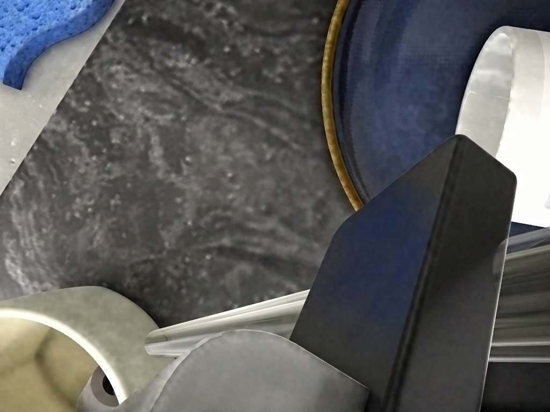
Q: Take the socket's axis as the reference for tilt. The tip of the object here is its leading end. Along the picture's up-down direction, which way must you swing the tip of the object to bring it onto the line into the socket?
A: Downward

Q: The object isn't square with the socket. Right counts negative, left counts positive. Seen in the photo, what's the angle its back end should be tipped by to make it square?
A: -3°

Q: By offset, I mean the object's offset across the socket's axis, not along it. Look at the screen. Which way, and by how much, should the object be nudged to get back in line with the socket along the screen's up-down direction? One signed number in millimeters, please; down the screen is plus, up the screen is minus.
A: -1.7 mm

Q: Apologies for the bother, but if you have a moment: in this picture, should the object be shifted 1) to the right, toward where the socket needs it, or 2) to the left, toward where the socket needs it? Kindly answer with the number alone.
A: 2
